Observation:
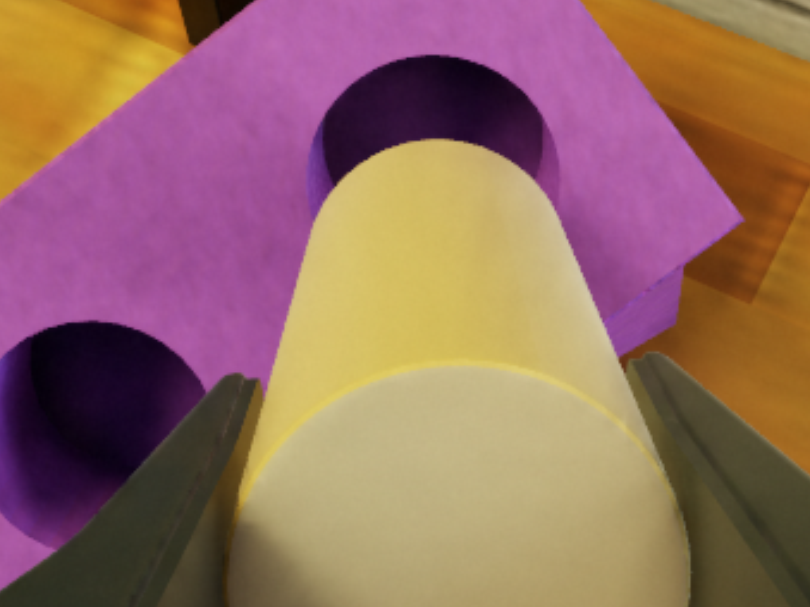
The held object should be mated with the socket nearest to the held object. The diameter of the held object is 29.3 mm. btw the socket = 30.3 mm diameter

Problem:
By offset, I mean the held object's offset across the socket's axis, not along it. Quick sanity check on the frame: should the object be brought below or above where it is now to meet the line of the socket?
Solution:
Above
